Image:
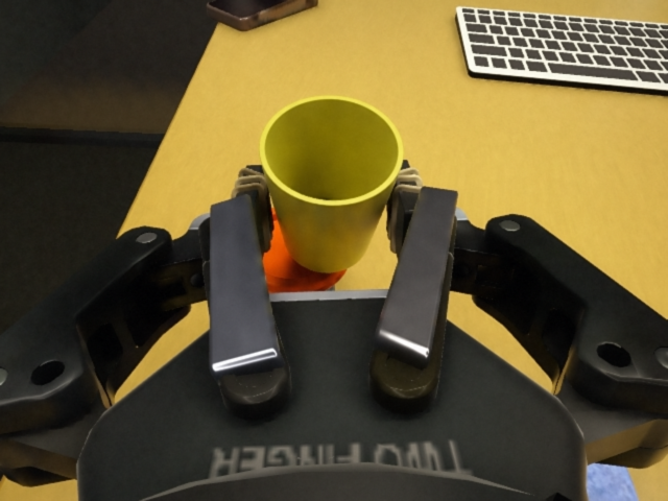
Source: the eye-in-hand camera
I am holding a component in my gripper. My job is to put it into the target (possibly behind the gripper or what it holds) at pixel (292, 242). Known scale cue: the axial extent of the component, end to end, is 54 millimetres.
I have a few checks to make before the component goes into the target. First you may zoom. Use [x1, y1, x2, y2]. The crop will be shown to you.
[210, 100, 490, 380]
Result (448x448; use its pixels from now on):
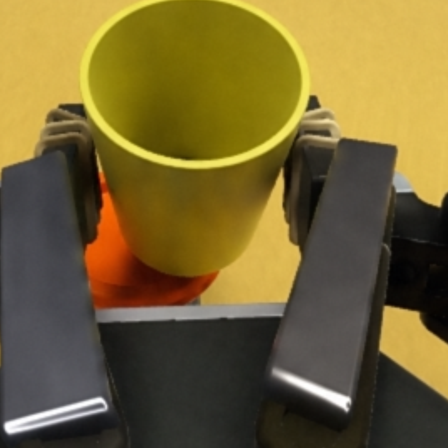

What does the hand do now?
Tilt the component's top 13 deg further from the camera, pivoting on its bottom. Shift the component 14.6 mm to the left and 2.7 mm further from the camera. Then slide it straight in.

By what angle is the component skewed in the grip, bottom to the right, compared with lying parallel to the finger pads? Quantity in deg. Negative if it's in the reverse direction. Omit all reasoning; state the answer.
-3

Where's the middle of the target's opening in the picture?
[132, 227]

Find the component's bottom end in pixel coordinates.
[187, 215]

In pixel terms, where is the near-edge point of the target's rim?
[129, 285]

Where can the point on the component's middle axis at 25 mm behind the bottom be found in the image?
[190, 159]

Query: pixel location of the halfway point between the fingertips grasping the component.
[193, 137]

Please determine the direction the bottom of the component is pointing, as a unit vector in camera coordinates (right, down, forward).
[-0.04, 0.49, 0.87]

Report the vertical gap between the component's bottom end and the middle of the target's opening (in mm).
7.8

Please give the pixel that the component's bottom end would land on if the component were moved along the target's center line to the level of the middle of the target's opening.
[186, 236]
